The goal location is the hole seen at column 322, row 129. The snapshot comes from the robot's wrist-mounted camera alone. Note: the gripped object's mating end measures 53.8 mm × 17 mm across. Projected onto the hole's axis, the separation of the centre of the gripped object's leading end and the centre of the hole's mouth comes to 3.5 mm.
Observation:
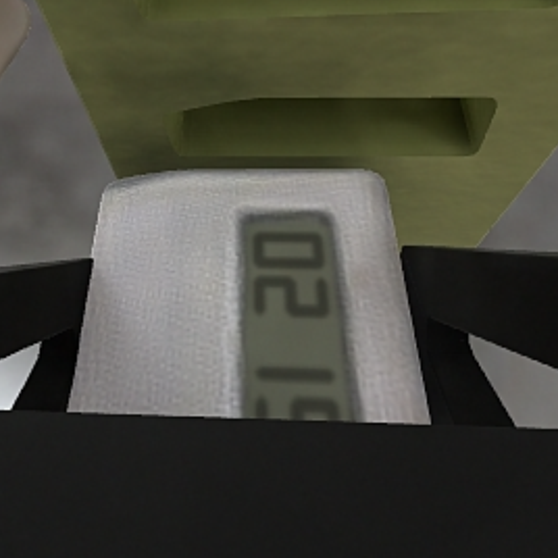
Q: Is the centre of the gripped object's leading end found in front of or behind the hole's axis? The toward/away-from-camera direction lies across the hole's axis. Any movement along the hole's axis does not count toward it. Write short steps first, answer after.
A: Leading end at (242, 188), hole at (322, 129)
Gap along the axis ≈ 3.5 mm
Pushed straight in, it lands at (242, 172)
Its miss has a component of 42.1 px away from the viewer
Scale that way ≈ 2.83 px/mm
Offset = 42.1 / 2.83 = 14.9 mm
Answer: Behind

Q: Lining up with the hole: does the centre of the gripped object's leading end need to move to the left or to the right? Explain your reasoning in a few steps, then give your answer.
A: Leading end at (242, 188), hole at (322, 129)
Gap along the axis ≈ 3.5 mm
Pushed straight in, it lands at (242, 172)
Its miss has a component of 80.4 px to the left
Scale that way ≈ 5.47 px/mm
Offset = 80.4 / 5.47 = 14.7 mm
Answer: Right

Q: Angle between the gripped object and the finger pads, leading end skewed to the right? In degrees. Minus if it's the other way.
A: 0

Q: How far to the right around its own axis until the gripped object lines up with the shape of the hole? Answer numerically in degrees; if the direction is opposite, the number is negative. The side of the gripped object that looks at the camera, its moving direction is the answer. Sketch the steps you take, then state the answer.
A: Across its leading end, its midline runs from (112, 189) to (379, 187)
Matched to the hole, that would run from (112, 189) to (379, 186)
So it's rolled about 0°
Answer: 0

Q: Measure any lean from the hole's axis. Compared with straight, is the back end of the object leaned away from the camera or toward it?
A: Toward the camera

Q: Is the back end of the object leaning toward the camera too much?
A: Yes

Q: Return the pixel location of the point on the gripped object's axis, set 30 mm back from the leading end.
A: (242, 345)

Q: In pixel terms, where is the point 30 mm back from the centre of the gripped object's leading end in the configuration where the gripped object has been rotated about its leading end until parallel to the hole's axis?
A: (239, 349)

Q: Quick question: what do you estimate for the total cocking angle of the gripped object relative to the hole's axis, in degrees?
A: 5 degrees
